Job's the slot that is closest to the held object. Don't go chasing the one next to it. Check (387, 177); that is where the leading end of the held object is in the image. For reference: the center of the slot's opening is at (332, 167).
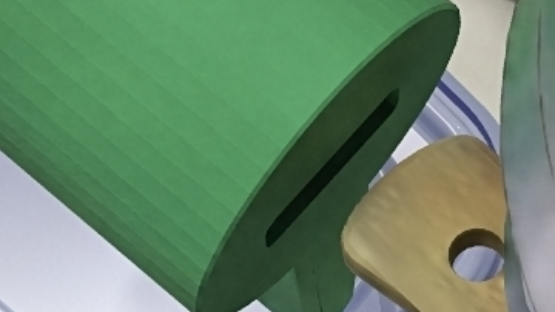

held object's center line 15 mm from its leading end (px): (456, 246)
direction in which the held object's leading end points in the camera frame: [-0.64, -0.66, 0.38]
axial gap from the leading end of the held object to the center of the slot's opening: 8.4 mm
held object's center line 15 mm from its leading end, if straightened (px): (465, 241)
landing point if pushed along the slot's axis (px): (344, 142)
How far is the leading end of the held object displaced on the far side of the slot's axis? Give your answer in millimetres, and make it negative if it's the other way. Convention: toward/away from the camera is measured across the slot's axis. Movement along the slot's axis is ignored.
-4.9
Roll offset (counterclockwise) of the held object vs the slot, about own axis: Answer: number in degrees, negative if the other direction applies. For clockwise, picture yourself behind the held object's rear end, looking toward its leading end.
0
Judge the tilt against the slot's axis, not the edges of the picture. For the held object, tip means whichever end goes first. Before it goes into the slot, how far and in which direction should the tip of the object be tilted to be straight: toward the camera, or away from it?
8° toward the camera
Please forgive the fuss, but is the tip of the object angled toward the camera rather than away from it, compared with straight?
No
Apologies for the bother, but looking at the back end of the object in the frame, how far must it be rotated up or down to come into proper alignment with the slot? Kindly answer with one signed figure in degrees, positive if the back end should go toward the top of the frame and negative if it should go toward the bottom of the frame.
+5°
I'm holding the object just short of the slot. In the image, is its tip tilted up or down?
Up
